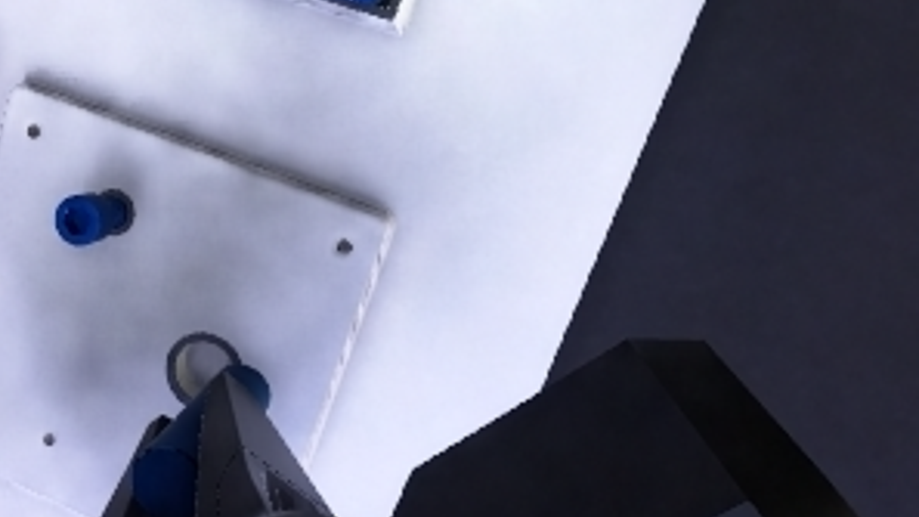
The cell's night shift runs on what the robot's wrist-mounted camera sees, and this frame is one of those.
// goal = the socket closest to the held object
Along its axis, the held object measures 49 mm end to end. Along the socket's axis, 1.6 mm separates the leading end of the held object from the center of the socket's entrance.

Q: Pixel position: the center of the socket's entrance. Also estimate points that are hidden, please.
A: (204, 373)
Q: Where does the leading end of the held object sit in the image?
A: (241, 392)
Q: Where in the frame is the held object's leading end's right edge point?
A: (271, 395)
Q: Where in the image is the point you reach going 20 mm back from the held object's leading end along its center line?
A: (216, 424)
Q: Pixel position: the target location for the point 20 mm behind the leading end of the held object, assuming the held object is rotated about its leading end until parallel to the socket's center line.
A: (216, 422)
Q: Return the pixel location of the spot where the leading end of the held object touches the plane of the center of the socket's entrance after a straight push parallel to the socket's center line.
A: (243, 390)
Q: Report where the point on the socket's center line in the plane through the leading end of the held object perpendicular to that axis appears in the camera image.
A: (202, 375)
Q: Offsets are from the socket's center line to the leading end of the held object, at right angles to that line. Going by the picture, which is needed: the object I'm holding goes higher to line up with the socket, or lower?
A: higher
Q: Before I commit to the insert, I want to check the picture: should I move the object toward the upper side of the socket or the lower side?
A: Move it toward the upper side in the picture.
